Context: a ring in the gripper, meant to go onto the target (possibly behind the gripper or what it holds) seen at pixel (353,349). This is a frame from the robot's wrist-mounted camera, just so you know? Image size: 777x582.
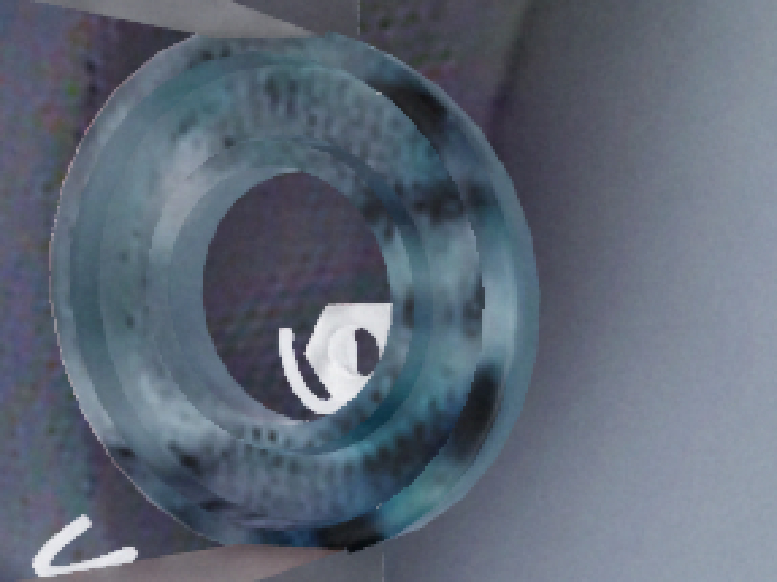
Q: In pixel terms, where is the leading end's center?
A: (310, 298)

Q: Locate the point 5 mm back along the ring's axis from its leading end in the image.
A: (277, 296)

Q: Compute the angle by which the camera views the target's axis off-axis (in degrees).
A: 23.0

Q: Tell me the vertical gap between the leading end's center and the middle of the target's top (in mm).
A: 4.7

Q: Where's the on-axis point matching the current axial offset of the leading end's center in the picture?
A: (332, 350)

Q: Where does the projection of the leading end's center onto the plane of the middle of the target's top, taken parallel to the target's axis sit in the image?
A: (331, 299)

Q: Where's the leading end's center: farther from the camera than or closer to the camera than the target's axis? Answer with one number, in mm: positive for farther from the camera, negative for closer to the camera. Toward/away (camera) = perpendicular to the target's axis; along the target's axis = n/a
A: 1.9

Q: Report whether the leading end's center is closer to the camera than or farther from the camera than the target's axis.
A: farther

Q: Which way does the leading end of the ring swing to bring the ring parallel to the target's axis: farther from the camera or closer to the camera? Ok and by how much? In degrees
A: 9.2 deg farther

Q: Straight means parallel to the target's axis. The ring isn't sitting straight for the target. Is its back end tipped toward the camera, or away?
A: Away
